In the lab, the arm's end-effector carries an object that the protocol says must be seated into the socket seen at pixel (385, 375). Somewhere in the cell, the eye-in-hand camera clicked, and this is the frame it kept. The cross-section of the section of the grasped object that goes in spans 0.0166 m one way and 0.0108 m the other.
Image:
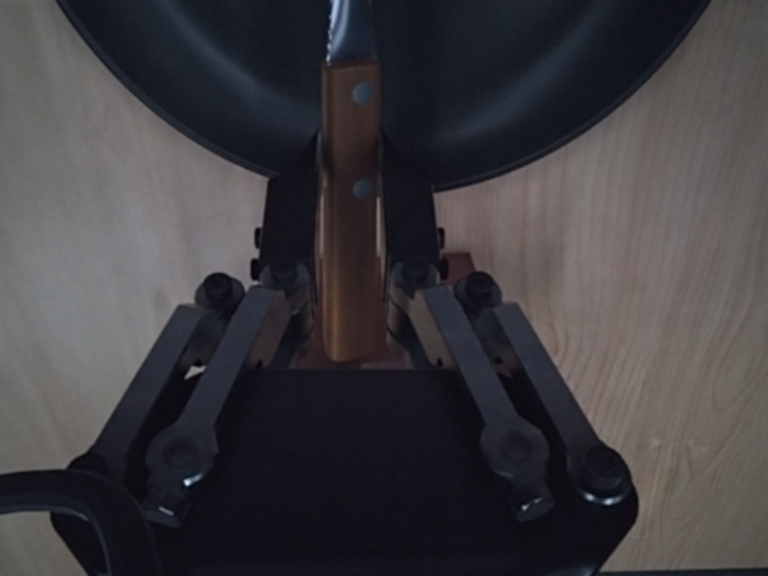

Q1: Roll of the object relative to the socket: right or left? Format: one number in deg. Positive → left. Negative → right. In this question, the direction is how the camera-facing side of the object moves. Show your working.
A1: Across its leading end, its midline runs from (326, 356) to (372, 343)
Matched to the socket, that would run from (325, 350) to (373, 348)
So it's rolled about 18° right
Final answer: -18

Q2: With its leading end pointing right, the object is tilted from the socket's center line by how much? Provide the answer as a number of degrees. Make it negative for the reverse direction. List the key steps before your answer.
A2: Leading end at (349, 349)
50 mm back along its center line: (349, 222)
If it were straight, that would be at (348, 221)
The difference has a component of 0.7 px right
At about 3.45 px/mm, that's 0.7 / 3.45 = 0.2 mm
Its tail end leans asin(0.2 / 50) = 0° that way
Final answer: 0

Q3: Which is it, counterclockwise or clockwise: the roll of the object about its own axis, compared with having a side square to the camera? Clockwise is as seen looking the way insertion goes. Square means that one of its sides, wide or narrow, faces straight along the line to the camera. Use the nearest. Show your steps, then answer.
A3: Across its leading end, its midline runs from (326, 356) to (372, 343)
Square to the camera, that would run from (325, 349) to (374, 349)
So it's rolled about 22° counterclockwise
Final answer: Counterclockwise

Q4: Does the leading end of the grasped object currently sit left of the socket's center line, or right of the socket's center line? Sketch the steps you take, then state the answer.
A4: Leading end at (349, 349), socket at (385, 375)
Gap along the axis ≈ 11.9 mm
Pushed straight in, it lands at (349, 375)
Its miss has a component of 35.6 px left
Scale that way ≈ 2.91 px/mm
Offset = 35.6 / 2.91 = 12.2 mm
Final answer: Left

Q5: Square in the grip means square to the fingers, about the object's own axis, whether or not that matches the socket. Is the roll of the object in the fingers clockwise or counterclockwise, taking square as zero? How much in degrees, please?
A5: Counterclockwise, 22°

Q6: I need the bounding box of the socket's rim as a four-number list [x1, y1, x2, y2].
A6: [356, 361, 414, 390]

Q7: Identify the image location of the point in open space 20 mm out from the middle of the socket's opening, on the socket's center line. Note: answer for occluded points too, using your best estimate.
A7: (387, 331)

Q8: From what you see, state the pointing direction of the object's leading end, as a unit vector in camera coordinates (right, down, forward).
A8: [-0.03, 0.79, 0.61]
